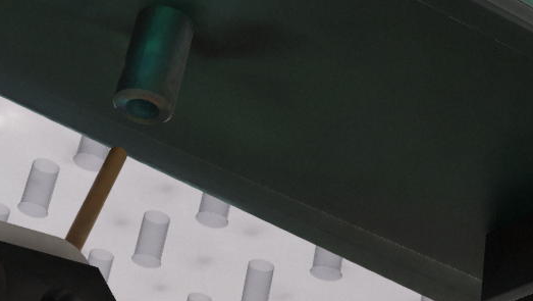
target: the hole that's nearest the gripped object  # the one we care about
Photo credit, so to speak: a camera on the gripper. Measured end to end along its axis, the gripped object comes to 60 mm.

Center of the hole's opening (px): (142, 109)
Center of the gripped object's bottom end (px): (118, 152)
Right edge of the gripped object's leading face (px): (127, 155)
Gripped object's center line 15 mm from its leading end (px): (84, 220)
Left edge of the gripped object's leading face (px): (110, 149)
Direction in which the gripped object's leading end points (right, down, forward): [0.27, -0.54, 0.79]
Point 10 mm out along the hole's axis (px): (124, 174)
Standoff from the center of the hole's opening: 0.0016 m
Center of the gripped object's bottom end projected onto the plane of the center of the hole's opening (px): (121, 143)
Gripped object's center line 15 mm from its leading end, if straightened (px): (92, 250)
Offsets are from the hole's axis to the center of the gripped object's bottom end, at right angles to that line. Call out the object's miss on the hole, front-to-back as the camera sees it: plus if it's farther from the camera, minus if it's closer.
+9.8 mm
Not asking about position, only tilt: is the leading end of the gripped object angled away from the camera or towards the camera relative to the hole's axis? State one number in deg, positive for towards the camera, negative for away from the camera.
-21.3
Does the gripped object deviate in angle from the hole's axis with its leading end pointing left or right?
Right
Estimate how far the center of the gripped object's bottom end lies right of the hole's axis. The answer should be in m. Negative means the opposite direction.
-0.0015
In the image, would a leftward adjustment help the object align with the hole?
No
